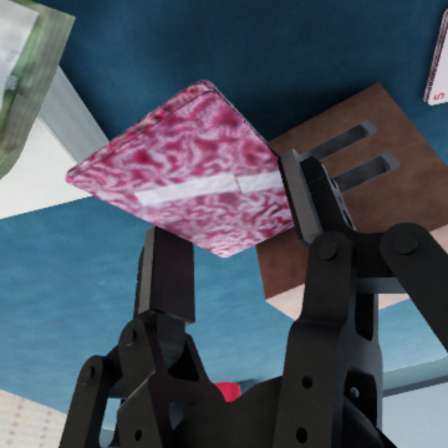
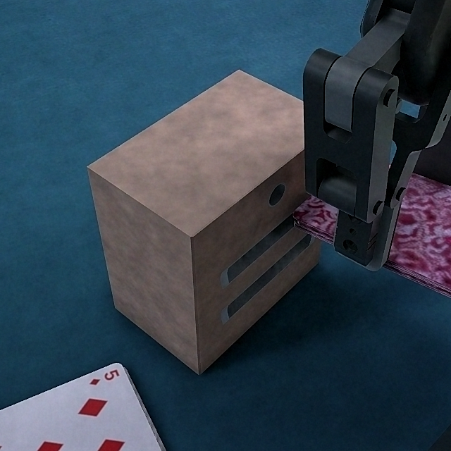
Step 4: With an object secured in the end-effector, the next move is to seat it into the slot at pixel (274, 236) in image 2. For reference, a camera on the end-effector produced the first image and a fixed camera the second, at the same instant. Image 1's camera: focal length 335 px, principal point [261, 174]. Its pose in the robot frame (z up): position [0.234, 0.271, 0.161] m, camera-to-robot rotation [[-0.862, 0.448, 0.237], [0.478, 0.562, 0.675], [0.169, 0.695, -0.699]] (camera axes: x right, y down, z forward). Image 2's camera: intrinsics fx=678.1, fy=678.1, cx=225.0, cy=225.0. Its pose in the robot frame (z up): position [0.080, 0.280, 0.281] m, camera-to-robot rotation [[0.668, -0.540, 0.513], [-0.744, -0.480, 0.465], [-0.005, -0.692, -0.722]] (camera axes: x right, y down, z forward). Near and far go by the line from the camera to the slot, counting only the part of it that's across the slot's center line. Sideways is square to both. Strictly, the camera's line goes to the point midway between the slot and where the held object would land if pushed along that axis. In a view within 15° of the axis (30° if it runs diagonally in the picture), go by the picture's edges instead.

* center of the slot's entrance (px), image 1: [326, 190]
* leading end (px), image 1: [272, 231]
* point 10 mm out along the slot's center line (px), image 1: [319, 179]
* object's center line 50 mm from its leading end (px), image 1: [208, 187]
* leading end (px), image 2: [324, 187]
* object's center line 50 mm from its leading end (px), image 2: [425, 227]
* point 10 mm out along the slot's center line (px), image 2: [291, 247]
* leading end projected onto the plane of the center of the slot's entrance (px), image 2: [317, 183]
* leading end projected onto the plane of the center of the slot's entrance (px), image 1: [275, 234]

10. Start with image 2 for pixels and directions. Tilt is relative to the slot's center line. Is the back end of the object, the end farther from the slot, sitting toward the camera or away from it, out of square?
Toward the camera

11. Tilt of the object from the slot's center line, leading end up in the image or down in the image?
down

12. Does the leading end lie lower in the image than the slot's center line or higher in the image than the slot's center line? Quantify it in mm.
higher, 31 mm

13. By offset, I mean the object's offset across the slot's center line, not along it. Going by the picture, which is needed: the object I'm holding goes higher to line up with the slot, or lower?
lower

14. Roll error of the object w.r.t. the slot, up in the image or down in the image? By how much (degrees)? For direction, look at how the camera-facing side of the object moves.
up, 1 degree

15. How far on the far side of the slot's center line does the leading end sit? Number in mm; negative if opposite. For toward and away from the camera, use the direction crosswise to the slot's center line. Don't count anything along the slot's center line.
12

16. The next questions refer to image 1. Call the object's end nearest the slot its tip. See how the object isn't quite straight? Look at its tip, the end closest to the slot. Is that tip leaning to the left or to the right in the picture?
Right

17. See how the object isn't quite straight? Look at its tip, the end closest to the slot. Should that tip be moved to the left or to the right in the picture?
Left

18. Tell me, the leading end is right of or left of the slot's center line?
left

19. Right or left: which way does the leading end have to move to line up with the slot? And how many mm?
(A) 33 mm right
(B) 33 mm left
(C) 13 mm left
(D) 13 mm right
A
